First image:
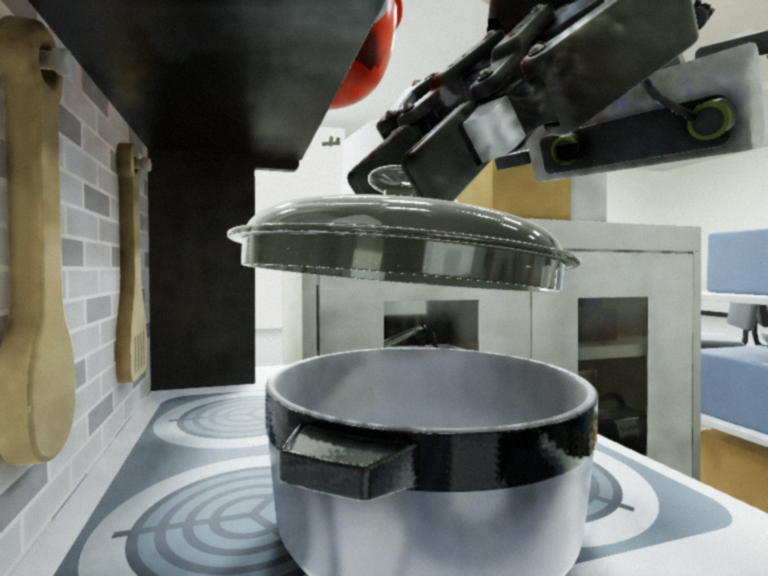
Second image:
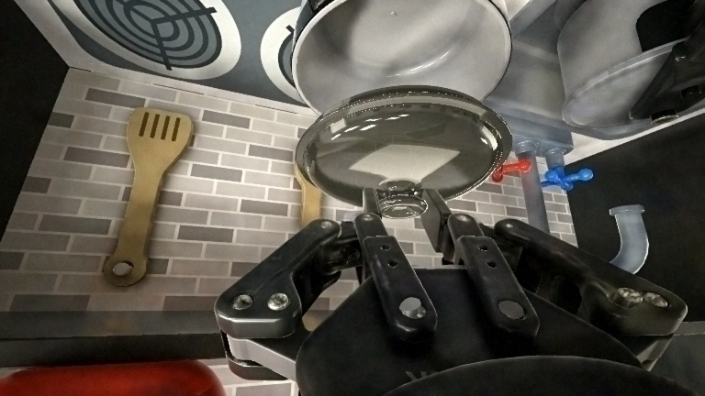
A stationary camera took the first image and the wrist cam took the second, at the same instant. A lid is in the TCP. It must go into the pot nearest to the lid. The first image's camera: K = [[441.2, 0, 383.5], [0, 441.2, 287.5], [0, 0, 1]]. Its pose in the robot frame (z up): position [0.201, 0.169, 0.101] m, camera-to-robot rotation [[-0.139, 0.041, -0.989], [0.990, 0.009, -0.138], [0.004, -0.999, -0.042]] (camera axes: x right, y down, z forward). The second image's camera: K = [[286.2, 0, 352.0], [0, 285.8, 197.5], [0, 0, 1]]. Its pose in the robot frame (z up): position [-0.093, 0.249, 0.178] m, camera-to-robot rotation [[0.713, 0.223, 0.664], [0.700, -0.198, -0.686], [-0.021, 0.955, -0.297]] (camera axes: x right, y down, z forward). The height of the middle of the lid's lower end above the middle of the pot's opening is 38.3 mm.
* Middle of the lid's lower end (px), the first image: (399, 279)
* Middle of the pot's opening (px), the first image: (425, 374)
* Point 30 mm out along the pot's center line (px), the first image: (426, 300)
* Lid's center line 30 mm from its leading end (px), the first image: (406, 199)
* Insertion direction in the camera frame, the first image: [0.00, 1.00, 0.04]
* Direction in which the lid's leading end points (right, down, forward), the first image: [-0.09, 1.00, 0.00]
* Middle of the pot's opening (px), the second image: (395, 83)
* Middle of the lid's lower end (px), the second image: (397, 152)
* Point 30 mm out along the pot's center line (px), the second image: (396, 126)
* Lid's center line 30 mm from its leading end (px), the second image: (400, 197)
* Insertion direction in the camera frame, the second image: [0.02, -0.95, 0.30]
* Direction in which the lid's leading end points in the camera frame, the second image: [0.01, -0.92, 0.39]
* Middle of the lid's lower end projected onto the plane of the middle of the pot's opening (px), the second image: (395, 99)
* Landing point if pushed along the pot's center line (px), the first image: (398, 381)

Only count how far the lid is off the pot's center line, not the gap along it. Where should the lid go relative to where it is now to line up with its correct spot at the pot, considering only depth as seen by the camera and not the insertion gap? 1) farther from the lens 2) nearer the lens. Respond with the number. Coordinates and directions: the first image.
1

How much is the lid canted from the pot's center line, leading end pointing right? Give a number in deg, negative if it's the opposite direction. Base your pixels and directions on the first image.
-5

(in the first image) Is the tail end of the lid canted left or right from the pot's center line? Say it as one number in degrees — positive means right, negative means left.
5

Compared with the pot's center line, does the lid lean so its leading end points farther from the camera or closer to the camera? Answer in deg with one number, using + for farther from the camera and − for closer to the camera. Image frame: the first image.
-3

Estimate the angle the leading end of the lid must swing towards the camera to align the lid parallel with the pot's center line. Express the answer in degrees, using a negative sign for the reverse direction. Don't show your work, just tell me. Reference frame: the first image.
-3

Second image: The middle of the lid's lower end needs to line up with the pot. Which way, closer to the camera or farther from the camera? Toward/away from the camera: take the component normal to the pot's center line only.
Closer

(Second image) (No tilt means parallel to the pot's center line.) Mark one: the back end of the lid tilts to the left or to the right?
right
